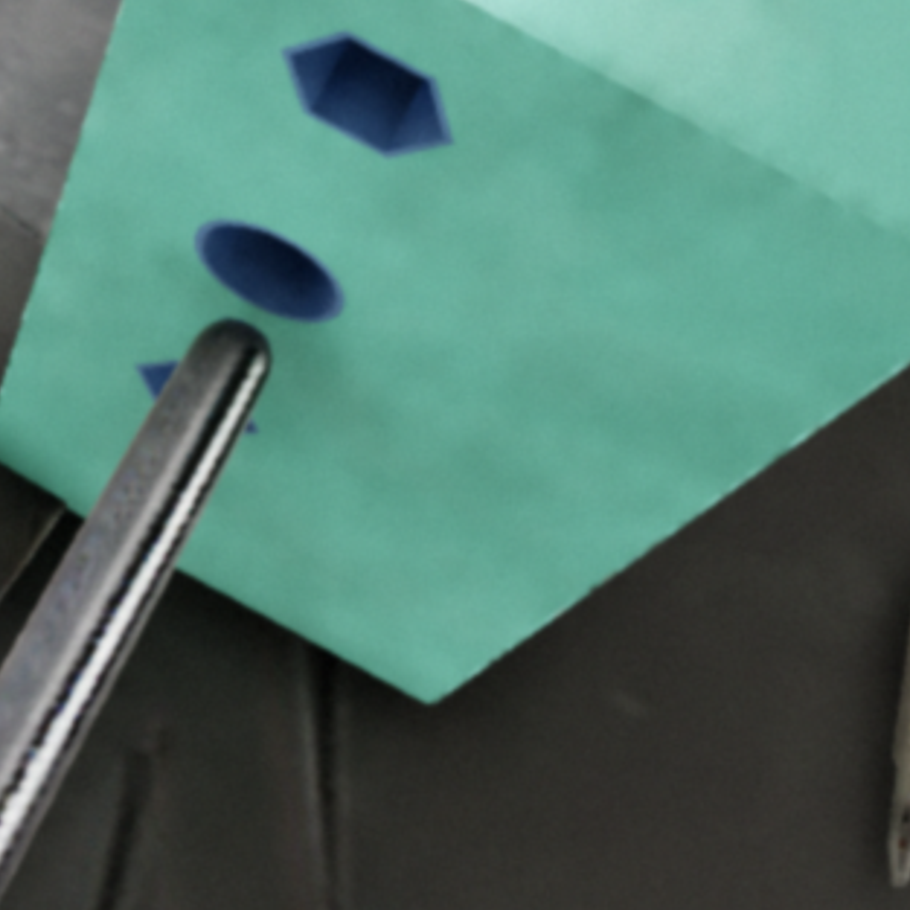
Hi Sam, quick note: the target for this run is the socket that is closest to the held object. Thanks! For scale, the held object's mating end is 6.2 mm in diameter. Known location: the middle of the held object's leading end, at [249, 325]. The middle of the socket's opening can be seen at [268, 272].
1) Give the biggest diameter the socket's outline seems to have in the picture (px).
148

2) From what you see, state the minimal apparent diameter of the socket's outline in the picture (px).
68

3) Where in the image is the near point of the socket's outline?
[285, 241]

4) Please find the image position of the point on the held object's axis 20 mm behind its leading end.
[102, 593]

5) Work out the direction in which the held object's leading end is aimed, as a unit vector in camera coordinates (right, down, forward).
[0.47, -0.85, 0.25]

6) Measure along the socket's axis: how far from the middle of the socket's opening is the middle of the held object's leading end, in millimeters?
1.8 mm

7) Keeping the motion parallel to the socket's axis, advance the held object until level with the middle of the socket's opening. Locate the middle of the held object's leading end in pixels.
[262, 302]

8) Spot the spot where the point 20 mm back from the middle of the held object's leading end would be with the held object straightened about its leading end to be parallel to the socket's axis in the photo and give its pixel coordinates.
[106, 589]

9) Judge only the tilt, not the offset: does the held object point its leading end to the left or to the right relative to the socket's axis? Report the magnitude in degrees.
0 deg

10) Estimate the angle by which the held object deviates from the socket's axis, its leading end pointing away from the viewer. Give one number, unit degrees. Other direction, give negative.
-4

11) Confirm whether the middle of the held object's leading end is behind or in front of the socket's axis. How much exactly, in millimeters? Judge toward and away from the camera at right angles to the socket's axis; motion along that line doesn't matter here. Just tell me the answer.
4.1 mm behind

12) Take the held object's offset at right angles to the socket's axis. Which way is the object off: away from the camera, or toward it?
away
